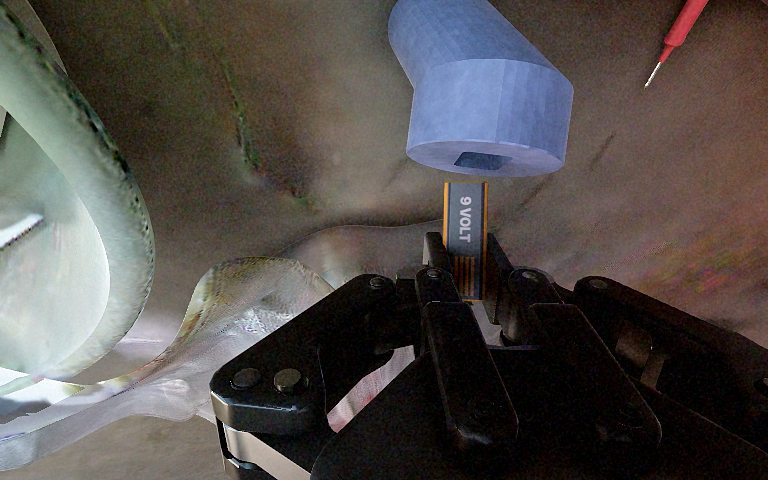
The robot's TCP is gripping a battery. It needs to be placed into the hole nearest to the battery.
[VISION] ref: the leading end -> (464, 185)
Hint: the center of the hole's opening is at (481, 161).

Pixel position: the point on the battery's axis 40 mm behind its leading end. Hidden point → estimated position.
(462, 284)

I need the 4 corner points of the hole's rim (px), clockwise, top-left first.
(463, 150), (515, 157), (496, 170), (452, 165)

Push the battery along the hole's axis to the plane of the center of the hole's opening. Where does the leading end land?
(467, 162)

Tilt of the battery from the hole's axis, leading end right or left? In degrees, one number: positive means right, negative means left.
-6

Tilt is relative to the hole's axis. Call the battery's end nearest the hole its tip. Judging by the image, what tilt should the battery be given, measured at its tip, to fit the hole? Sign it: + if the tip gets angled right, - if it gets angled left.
6°

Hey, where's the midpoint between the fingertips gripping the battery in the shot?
(456, 252)

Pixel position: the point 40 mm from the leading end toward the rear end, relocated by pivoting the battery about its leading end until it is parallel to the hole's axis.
(451, 283)

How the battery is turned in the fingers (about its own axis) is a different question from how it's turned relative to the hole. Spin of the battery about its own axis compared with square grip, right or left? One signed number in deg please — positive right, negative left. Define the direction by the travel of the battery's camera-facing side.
-8

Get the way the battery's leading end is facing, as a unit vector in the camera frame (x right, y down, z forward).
[0.03, -1.00, 0.01]

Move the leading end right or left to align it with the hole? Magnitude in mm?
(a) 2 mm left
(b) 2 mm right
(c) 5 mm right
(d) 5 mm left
c

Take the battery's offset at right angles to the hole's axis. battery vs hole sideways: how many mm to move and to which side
5 mm, right

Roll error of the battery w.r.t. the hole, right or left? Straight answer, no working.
left

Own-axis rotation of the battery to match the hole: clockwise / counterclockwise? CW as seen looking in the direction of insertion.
clockwise
